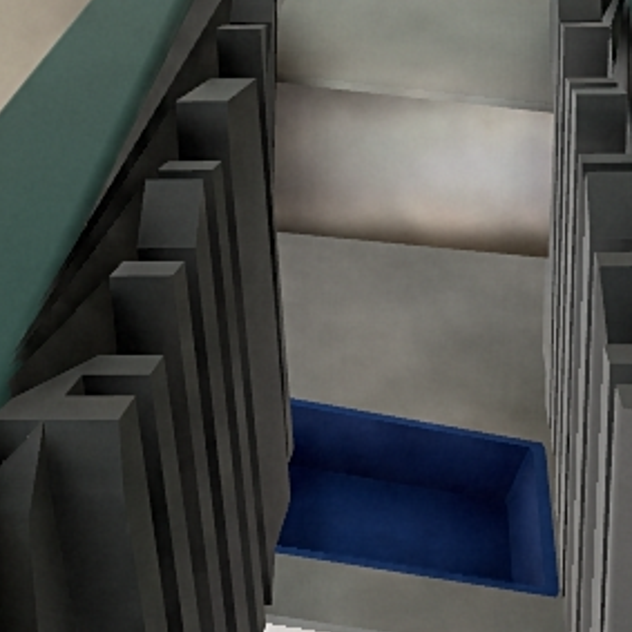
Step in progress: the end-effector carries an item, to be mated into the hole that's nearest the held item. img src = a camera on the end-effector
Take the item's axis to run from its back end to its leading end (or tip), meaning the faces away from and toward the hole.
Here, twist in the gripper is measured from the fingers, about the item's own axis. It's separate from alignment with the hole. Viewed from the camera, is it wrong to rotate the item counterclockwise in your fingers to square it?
No
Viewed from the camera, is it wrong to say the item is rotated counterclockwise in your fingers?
Yes
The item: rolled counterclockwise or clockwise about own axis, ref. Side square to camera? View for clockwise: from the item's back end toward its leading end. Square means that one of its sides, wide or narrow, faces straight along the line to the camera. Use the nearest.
clockwise
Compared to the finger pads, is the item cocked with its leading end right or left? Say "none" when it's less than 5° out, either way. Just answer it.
none
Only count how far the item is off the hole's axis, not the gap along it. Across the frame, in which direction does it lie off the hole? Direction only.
left
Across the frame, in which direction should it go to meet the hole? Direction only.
right
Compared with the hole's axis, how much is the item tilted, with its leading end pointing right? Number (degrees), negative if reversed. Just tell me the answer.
14
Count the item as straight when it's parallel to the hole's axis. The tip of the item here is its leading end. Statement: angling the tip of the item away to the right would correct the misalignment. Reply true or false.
false
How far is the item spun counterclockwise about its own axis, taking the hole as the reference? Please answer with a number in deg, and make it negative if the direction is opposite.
-8
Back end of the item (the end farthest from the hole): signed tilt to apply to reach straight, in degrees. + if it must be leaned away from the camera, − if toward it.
5°
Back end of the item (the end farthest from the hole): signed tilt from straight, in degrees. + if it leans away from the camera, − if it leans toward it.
-5°
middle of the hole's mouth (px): [399, 491]
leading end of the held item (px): [426, 184]
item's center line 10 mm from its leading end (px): [427, 35]
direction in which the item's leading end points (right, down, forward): [-0.01, 0.73, 0.68]
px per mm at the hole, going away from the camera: 10.9
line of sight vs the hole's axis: 43°
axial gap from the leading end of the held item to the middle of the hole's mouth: 25.6 mm
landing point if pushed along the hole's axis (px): [326, 477]
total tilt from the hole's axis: 15°
